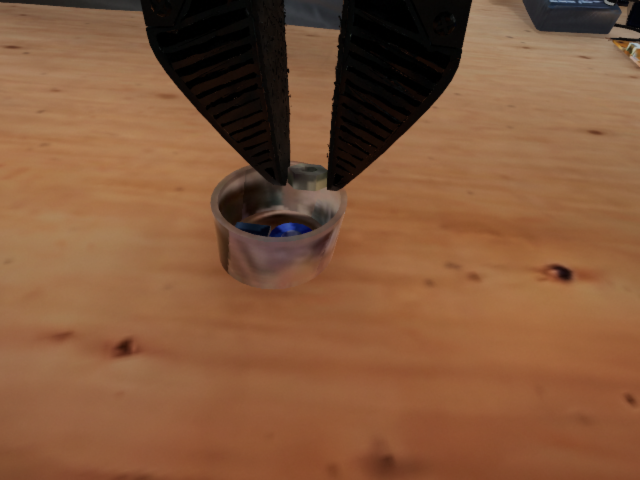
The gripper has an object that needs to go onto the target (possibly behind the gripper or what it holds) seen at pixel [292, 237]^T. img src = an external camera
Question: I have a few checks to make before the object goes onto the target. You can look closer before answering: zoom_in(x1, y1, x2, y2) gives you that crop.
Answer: zoom_in(220, 150, 360, 290)
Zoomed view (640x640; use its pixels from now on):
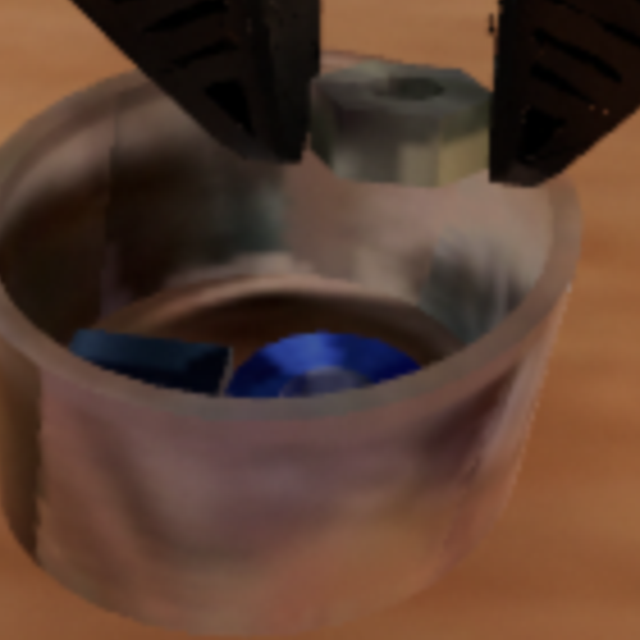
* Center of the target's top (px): [331, 401]
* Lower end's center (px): [400, 157]
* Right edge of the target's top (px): [439, 405]
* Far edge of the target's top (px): [335, 331]
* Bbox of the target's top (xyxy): [223, 332, 439, 477]
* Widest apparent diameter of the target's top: 215 px
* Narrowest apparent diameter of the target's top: 144 px
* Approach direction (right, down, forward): [-0.06, 0.74, 0.68]
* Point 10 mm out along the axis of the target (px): [333, 297]
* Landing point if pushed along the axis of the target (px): [390, 361]
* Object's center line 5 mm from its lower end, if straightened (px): [403, 96]
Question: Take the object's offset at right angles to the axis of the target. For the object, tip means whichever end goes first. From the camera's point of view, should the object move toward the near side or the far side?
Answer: Toward the near side.
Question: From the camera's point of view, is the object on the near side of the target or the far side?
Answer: The far side.
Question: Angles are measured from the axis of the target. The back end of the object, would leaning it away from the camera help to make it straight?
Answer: No
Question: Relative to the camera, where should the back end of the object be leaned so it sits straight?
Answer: Toward the camera
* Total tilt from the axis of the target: 16.1°
